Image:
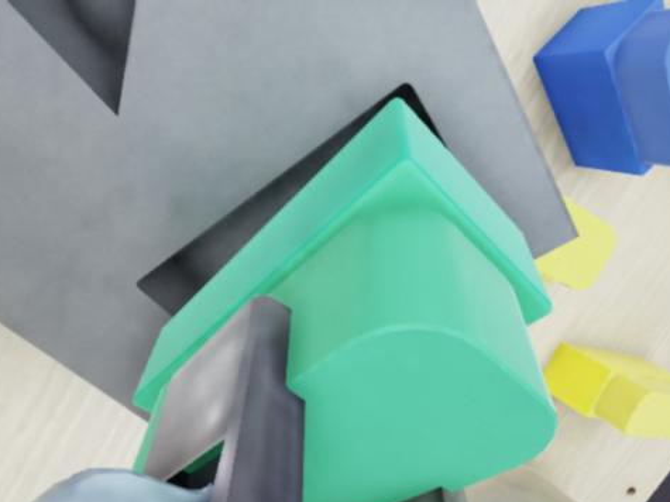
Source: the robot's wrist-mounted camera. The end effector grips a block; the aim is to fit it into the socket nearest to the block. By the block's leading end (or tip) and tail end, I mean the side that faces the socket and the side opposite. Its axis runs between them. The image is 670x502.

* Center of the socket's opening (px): (309, 262)
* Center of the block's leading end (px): (322, 288)
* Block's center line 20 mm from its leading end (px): (315, 371)
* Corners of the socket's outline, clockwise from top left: (133, 284), (408, 78), (498, 238), (246, 379)
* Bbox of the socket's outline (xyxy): [133, 78, 498, 379]
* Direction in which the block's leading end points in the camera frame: [0.05, -0.70, 0.71]
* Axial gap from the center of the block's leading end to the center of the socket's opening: 13 mm
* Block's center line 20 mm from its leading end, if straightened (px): (321, 364)
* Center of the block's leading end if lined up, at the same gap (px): (307, 298)
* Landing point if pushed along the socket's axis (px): (323, 252)
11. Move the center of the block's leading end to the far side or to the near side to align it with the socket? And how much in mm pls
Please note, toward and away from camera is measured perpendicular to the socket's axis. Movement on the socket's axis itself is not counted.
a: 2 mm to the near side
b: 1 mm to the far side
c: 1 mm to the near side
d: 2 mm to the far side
d
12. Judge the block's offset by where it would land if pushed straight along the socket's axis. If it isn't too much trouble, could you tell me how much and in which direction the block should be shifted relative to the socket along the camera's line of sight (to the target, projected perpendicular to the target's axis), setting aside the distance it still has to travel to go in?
2 mm away from the camera
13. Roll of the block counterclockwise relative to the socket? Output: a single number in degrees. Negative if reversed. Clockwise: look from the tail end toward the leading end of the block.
+10
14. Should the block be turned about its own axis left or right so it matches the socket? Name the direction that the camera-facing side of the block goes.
Right
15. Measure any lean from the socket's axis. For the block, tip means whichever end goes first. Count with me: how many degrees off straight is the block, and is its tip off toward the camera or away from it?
5 degrees, toward the camera.
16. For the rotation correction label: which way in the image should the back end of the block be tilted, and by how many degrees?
Right, 2°
